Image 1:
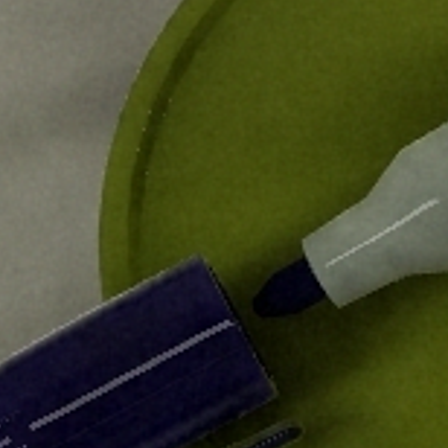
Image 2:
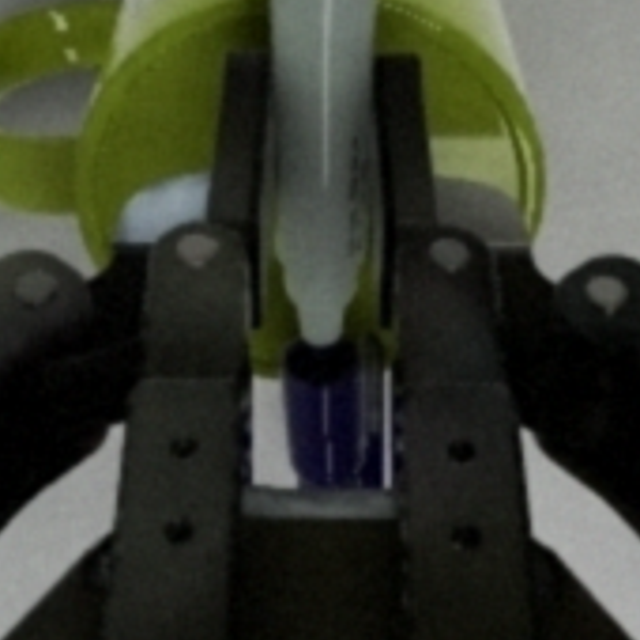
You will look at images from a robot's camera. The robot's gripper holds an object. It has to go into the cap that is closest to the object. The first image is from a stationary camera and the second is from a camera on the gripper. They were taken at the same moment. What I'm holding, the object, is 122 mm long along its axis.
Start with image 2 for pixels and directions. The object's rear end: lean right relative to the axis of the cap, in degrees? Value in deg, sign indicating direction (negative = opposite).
3
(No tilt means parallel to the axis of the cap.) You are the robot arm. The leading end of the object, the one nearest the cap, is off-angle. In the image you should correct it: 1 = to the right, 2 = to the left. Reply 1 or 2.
1
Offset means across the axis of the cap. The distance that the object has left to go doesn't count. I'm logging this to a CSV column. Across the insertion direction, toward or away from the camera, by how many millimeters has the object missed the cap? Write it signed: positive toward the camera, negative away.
2
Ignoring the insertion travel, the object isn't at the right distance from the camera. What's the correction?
Move it farther from the camera.
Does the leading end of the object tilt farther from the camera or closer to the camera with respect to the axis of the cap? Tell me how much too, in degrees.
Farther, 10°
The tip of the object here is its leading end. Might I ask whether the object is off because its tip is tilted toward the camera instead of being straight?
No
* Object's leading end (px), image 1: [253, 311]
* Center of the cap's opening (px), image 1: [240, 323]
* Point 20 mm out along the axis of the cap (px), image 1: [425, 223]
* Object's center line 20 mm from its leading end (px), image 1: [438, 207]
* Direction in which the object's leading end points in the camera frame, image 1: [-0.87, 0.45, 0.22]
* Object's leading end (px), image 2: [320, 356]
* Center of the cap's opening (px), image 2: [320, 358]
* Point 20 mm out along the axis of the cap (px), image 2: [314, 269]
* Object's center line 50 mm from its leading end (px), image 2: [321, 149]
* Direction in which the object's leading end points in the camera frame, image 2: [0.01, 0.79, 0.61]
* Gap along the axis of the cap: 2 mm
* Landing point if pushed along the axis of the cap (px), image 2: [321, 364]
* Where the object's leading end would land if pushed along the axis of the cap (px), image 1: [237, 320]
